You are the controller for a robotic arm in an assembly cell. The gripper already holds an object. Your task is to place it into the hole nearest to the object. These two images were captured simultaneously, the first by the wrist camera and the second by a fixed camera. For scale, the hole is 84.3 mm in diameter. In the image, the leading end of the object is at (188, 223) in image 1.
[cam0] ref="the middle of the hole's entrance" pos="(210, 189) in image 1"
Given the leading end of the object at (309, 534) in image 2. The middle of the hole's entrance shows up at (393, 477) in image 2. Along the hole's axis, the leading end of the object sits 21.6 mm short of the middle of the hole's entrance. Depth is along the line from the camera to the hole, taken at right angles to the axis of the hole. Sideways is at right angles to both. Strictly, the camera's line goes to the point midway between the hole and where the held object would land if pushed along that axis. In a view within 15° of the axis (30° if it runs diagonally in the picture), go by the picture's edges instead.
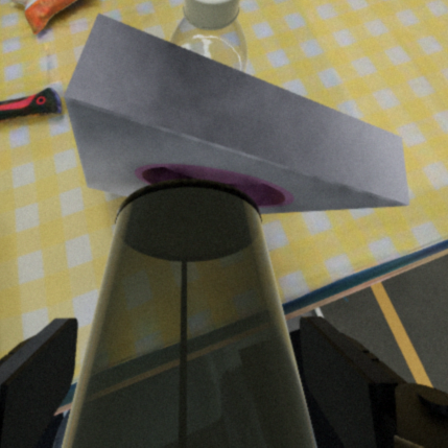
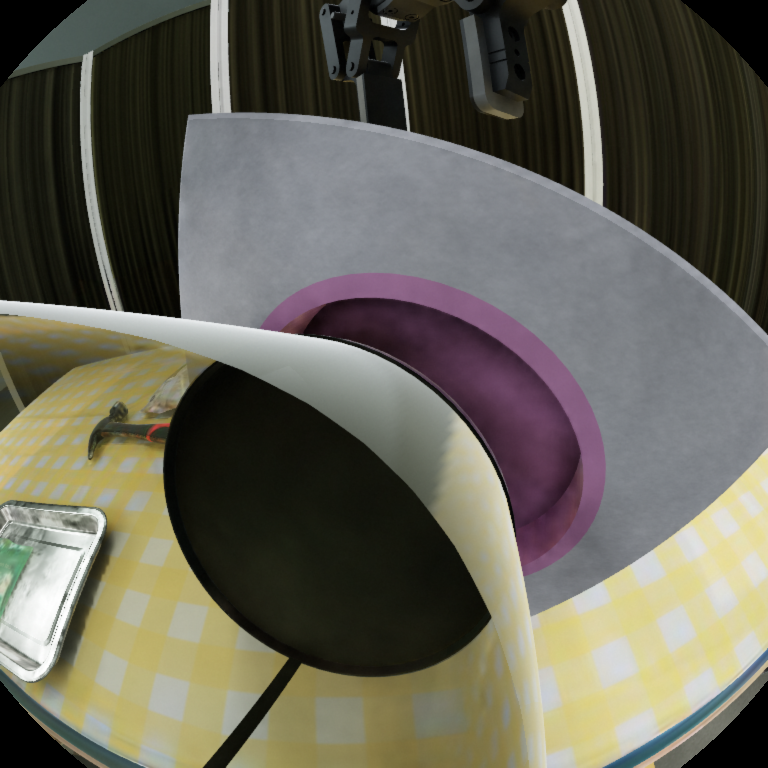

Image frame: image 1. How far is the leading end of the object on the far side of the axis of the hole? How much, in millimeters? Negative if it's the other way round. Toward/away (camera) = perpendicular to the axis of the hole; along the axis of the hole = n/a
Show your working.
Image 1: leading end at (188, 223), hole at (210, 189)
Image 2: leading end at (309, 534), hole at (393, 477)
Let g be the gap along the axis, d the offset away from image 1's camera, and s the offset to the right in image 1
s ≈ -9.6 mm
In image 1 it looks 21.4 mm out along the axis: 0.98 g + 0.2 d + 0.01 s = 21.4
In image 2 it looks -8.1 mm across the axis (right is positive): 0.41 d + 0.91 s = -8.1
Solving: g = 21.6 mm, d = 1.6 mm
Answer: 1.6

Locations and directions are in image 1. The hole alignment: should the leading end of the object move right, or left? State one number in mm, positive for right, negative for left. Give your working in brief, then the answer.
Leading end at (188, 223), hole at (210, 189)
Gap along the axis ≈ 21.6 mm
Pushed straight in, it lands at (195, 187)
Its miss has a component of 15.8 px left
Scale that way ≈ 1.65 px/mm
Offset = 15.8 / 1.65 = 9.6 mm
Answer: 9.6

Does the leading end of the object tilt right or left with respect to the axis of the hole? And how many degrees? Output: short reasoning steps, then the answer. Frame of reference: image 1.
Leading end at (188, 223)
50 mm back along its center line: (189, 326)
If it were straight, that would be at (170, 323)
The difference has a component of 18.6 px right
At about 2.11 px/mm, that's 18.6 / 2.11 = 8.8 mm
Its back end leans asin(8.8 / 50) = 10° that way, so its leading end points left
Answer: 10 degrees left

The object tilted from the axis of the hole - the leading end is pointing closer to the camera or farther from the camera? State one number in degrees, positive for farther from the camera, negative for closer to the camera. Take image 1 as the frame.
27
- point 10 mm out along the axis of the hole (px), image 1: (208, 206)
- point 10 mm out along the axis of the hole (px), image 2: (374, 507)
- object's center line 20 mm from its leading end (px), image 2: (256, 586)
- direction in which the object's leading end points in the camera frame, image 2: [0.26, -0.07, 0.96]
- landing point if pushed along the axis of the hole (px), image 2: (359, 470)

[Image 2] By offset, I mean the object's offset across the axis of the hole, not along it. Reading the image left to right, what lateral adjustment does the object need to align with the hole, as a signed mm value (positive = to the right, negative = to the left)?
+7.8 mm

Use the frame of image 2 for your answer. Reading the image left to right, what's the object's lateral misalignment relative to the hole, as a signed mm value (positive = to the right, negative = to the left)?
-7.8 mm
